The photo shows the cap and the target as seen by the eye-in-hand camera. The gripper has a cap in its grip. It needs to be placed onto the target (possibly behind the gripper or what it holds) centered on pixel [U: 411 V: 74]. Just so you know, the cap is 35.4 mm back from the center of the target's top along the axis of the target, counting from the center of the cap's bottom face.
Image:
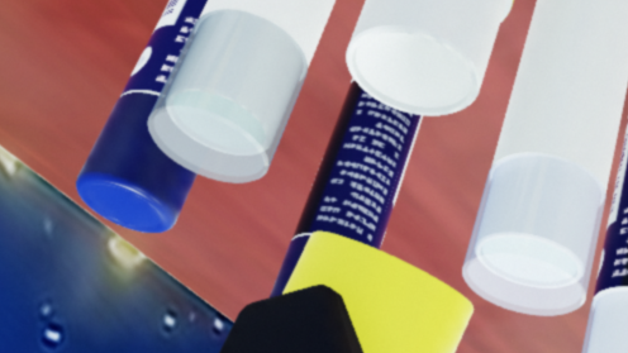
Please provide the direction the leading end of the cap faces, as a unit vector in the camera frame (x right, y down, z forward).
[0.43, -0.88, 0.18]

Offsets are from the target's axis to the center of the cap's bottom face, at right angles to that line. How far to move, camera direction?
2 mm away from the camera.

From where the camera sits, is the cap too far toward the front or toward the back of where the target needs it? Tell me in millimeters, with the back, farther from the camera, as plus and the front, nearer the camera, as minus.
-2 mm

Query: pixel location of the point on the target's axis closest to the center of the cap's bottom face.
[347, 263]

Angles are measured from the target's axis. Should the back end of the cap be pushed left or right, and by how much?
Right, 7°

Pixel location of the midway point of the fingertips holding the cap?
[344, 326]

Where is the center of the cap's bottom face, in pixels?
[392, 271]

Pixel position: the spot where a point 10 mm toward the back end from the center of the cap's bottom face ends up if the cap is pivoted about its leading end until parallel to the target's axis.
[372, 334]

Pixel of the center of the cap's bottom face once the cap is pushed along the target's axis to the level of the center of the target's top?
[452, 77]

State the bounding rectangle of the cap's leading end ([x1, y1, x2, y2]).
[312, 230, 474, 310]

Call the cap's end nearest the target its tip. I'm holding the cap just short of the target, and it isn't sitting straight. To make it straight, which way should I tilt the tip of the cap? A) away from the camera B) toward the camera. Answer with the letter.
A
